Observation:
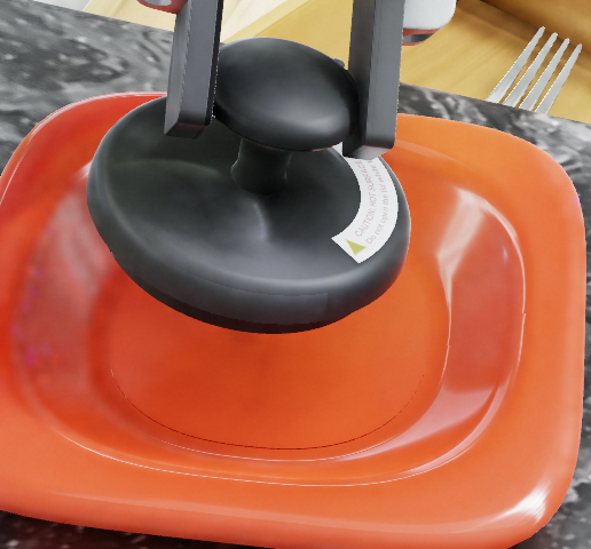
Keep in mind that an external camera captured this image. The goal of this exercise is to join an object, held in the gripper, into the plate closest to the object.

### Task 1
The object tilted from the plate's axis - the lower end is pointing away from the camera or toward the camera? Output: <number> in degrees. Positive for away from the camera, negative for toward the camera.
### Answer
-1
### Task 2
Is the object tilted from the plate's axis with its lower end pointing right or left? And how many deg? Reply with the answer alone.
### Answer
left, 12 degrees
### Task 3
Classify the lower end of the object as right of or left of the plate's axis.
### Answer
left
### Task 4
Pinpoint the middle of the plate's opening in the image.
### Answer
[271, 284]
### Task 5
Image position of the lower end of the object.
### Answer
[243, 233]
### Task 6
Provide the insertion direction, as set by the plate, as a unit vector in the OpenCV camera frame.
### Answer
[-0.05, 0.73, 0.68]
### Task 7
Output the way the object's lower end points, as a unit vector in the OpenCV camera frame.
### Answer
[-0.24, 0.73, 0.64]
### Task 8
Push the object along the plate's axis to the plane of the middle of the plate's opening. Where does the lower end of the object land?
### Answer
[243, 288]
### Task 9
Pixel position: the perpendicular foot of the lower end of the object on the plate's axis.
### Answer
[272, 230]
